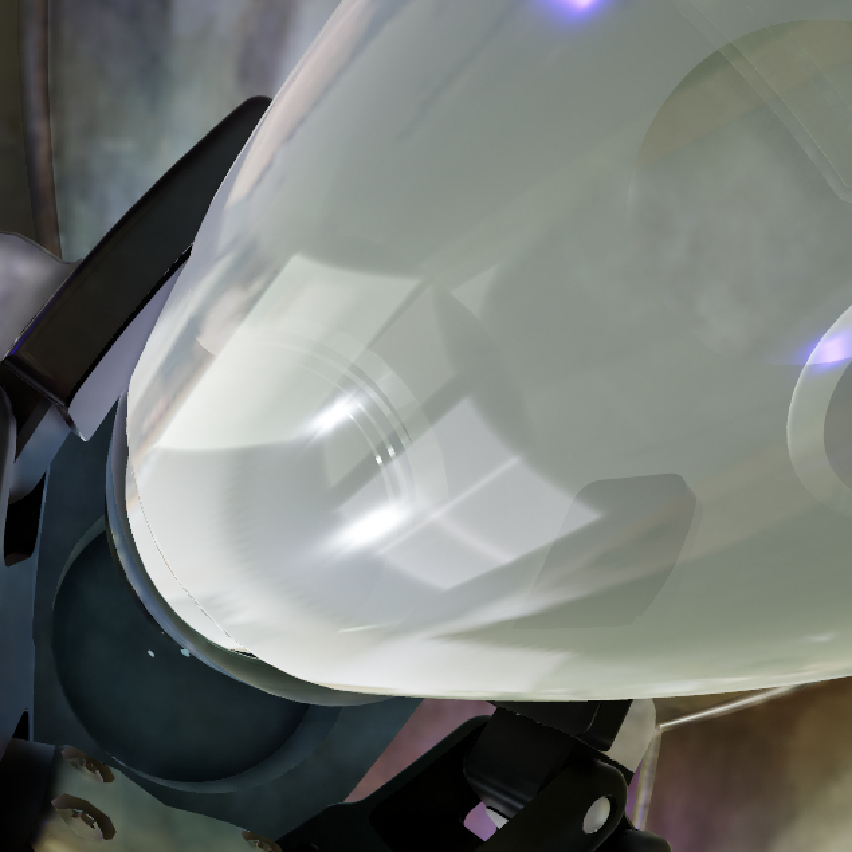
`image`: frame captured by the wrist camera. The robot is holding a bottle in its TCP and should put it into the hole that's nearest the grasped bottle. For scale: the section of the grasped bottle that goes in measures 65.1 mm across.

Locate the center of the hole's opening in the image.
(213, 633)

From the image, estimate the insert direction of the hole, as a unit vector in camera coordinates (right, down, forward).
[-0.50, 0.40, 0.77]

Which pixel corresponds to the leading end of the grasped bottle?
(261, 514)

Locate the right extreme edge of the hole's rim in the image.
(355, 647)

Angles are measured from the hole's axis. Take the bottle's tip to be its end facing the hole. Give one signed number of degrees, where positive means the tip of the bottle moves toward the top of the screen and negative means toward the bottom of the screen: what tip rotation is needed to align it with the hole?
-5.3

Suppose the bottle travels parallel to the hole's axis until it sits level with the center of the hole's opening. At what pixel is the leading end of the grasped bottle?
(238, 533)

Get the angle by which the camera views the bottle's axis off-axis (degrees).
26.5°

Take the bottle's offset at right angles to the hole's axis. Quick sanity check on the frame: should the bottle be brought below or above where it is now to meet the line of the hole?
Below

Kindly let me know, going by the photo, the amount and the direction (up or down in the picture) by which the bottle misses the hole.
Up, 22.6 mm

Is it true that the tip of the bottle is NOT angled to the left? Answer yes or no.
no

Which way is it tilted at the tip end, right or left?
left

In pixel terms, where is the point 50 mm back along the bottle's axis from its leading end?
(420, 430)

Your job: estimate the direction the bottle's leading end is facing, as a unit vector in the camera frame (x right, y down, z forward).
[-0.53, 0.30, 0.79]

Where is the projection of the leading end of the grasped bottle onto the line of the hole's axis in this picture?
(235, 625)
